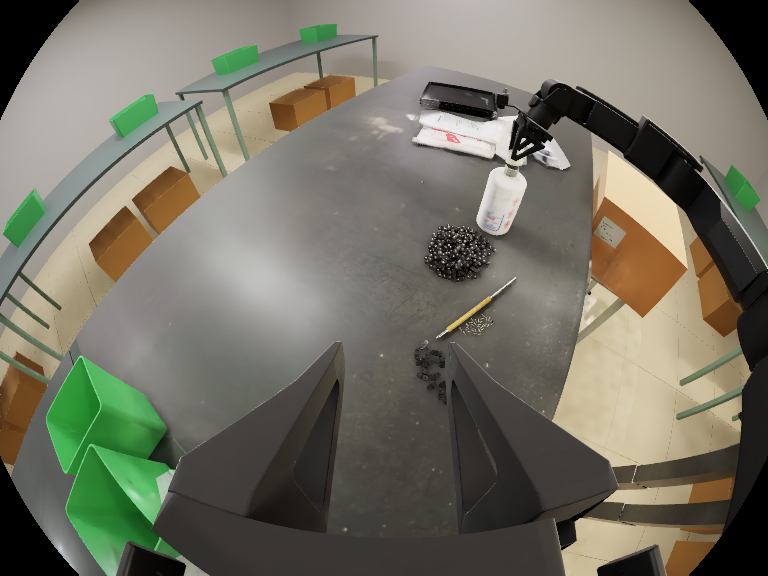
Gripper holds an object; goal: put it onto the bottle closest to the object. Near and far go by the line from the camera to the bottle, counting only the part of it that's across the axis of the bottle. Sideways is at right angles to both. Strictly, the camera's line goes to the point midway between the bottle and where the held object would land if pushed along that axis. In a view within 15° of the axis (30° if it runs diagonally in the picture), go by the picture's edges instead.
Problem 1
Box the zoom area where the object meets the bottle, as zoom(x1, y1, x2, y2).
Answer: zoom(450, 110, 550, 210)
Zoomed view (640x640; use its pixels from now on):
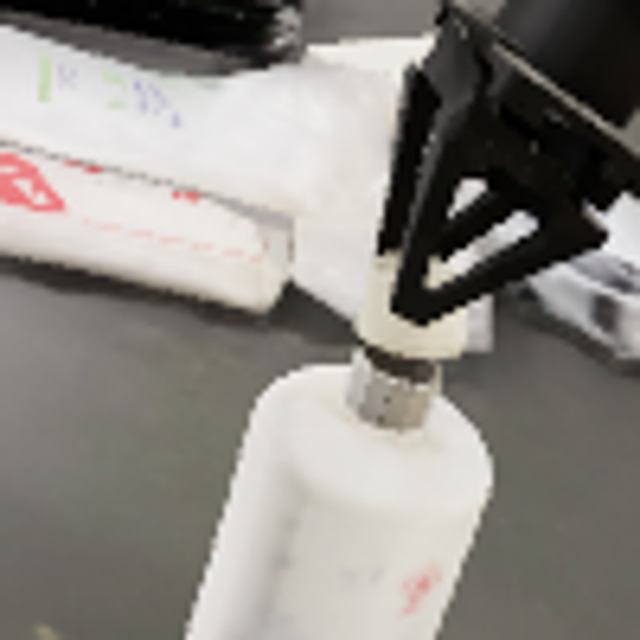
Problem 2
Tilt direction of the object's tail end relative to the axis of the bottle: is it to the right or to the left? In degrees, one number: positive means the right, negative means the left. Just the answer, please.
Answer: -8
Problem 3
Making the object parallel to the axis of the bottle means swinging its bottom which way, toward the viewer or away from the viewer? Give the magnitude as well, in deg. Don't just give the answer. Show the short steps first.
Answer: If it were straight, the object would be seen about 62° from end-on
It's seen about 68° from end-on
Its tail end leans 68 - 62 = 6° away from the viewer, so its bottom points toward the viewer
=> 6 degrees away
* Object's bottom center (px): [409, 337]
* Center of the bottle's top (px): [399, 361]
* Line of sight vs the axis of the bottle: 61 degrees
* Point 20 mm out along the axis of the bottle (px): [413, 315]
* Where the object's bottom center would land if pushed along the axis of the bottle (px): [403, 355]
